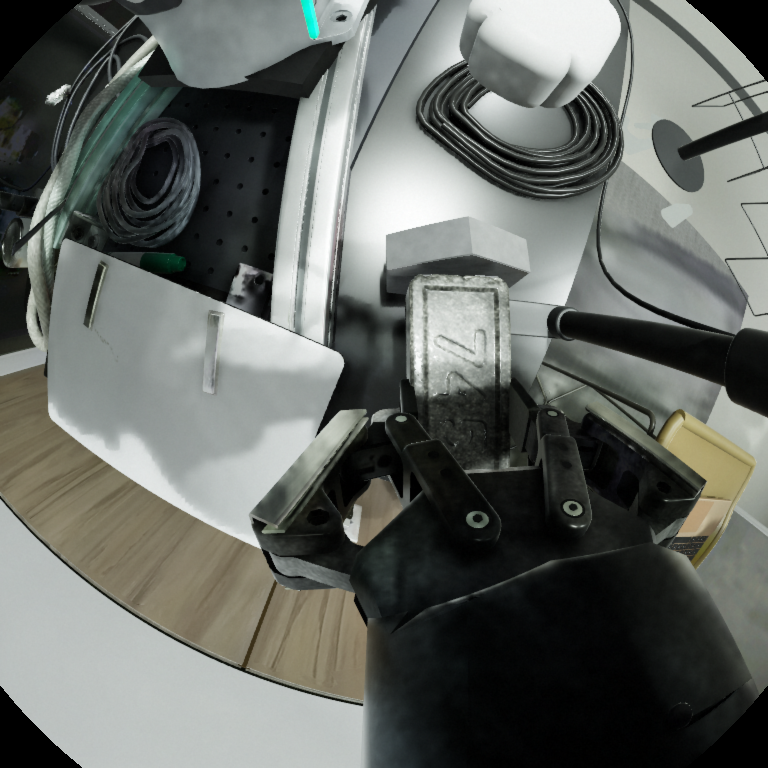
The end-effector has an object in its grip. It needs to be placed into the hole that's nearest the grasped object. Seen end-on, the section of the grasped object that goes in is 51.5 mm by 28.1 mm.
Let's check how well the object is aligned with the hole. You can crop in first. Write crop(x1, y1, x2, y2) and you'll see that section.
crop(320, 120, 650, 450)
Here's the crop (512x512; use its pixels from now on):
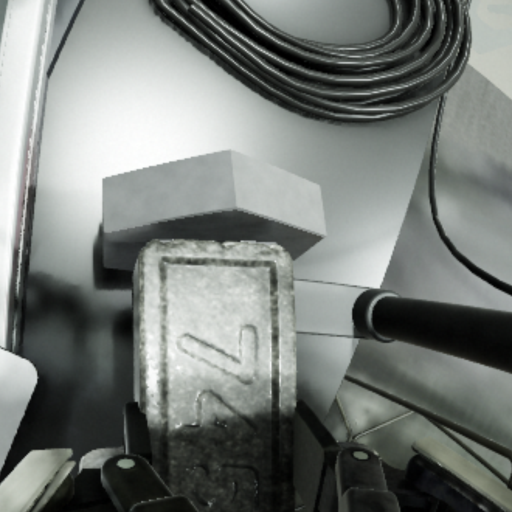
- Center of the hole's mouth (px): [207, 251]
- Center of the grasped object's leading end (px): [208, 248]
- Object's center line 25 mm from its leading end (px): [211, 320]
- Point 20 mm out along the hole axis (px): [210, 300]
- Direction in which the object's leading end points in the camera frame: [-0.02, -1.00, -0.02]
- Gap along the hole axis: 8 mm
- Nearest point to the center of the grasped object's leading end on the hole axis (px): [209, 271]
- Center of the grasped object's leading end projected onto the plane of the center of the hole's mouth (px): [206, 225]
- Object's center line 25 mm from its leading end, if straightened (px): [212, 320]

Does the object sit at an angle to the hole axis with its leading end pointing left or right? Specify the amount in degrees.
1 degree right

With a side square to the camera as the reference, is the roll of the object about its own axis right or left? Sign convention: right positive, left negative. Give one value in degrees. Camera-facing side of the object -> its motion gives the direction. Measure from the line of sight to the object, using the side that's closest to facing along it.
+12

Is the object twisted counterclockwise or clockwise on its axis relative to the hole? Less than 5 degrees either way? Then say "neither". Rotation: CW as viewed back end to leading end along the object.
neither

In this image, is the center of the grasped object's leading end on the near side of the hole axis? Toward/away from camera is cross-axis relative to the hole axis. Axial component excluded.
Yes

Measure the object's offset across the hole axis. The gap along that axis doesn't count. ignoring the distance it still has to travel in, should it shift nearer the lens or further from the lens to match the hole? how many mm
further from the lens, 32 mm
